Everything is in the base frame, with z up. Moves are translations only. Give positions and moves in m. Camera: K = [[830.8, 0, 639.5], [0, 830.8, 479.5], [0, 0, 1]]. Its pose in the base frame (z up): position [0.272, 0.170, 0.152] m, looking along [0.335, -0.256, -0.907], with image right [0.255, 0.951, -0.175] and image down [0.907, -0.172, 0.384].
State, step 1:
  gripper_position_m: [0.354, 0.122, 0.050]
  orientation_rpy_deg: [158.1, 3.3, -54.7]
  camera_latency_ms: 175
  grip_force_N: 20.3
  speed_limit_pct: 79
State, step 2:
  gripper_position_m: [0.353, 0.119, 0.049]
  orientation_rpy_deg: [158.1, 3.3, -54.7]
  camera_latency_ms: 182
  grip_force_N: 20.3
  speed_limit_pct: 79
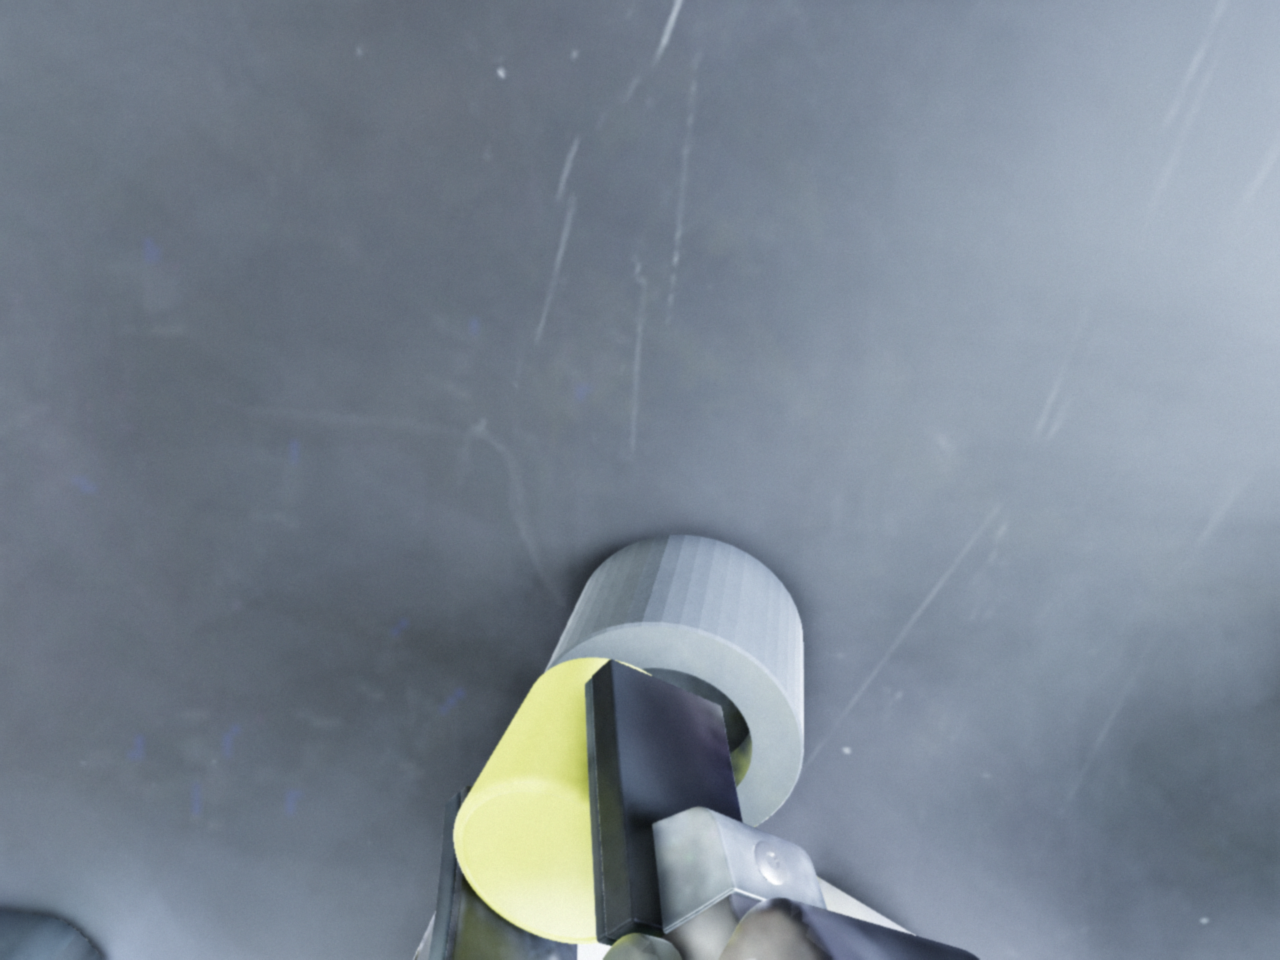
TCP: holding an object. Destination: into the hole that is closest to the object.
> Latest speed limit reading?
79%
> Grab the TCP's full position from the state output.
[0.353, 0.119, 0.049]
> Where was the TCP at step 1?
[0.354, 0.122, 0.050]
